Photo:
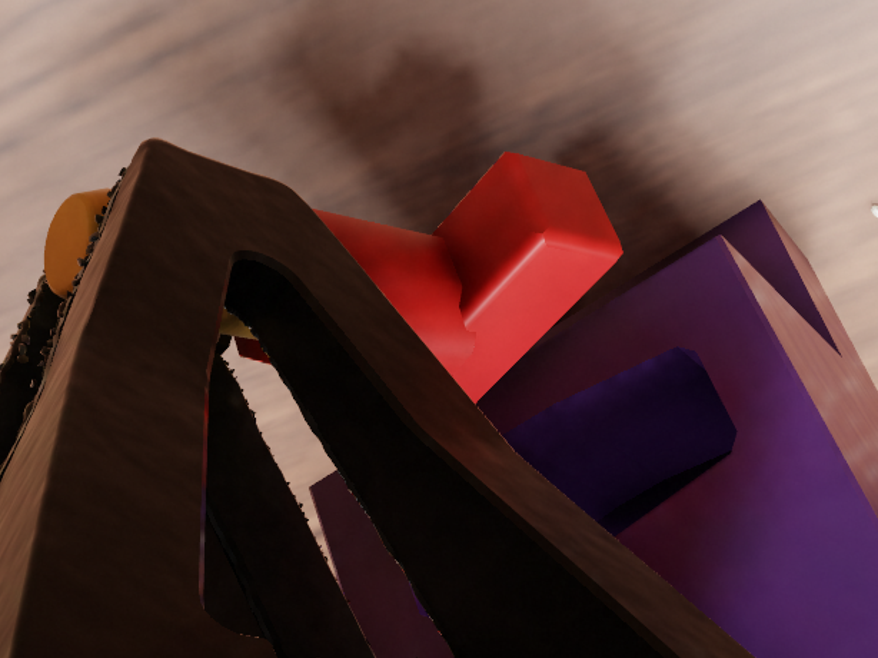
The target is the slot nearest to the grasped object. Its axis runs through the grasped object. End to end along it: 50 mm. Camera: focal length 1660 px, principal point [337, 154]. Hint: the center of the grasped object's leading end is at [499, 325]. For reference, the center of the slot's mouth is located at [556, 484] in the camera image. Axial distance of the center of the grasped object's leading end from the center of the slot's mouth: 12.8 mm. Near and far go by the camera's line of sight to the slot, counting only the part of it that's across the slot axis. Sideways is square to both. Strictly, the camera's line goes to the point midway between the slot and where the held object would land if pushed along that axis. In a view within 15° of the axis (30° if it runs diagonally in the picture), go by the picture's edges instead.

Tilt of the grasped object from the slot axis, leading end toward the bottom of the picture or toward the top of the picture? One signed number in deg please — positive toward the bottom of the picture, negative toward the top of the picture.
-18
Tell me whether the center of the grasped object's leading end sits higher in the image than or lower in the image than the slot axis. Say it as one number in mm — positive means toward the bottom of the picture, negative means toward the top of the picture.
-10.6
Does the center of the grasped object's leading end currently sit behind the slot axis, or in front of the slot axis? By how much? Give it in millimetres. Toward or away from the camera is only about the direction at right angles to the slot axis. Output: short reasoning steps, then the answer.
Leading end at [499, 325], slot at [556, 484]
Gap along the axis ≈ 12.8 mm
Pushed straight in, it lands at [554, 365]
Its miss has a component of 65.5 px away from the viewer
Scale that way ≈ 8.05 px/mm
Offset = 65.5 / 8.05 = 8.1 mm
So: Behind, 8.1 mm
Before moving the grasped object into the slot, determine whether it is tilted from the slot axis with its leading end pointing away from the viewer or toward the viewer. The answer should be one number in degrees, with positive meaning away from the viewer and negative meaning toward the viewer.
-12
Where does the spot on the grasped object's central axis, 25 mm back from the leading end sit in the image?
[303, 288]
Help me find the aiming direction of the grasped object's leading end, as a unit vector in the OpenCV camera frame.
[0.80, 0.20, 0.56]
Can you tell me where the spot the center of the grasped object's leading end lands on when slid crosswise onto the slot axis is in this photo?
[498, 450]
